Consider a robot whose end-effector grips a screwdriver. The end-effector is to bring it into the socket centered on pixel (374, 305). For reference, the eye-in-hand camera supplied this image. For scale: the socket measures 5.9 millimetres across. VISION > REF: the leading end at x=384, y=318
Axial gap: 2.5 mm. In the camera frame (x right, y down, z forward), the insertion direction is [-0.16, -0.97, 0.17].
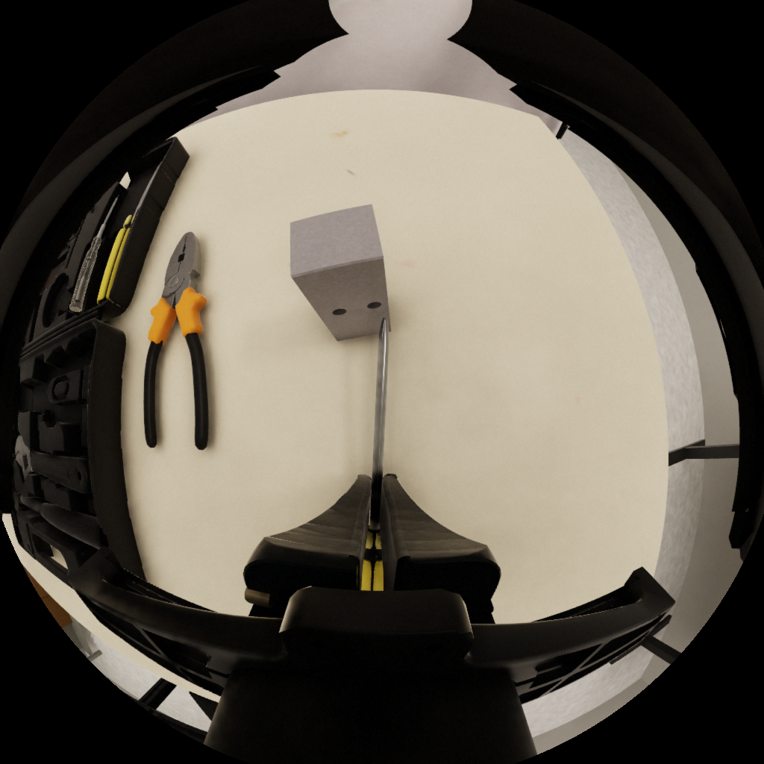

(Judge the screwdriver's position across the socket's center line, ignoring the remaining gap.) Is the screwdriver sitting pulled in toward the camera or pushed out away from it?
Pushed out away from the camera, 9.4 mm.
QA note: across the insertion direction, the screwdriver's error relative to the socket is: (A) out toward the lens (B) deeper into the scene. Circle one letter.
B
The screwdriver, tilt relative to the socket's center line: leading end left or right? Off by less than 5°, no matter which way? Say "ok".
Right
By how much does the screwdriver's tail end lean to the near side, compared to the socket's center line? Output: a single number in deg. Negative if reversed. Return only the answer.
-5
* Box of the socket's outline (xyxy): [367, 302, 381, 308]
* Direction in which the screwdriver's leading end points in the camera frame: [0.05, -1.00, 0.07]
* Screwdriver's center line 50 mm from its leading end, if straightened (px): x=405, y=433
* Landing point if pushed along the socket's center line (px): x=383, y=313
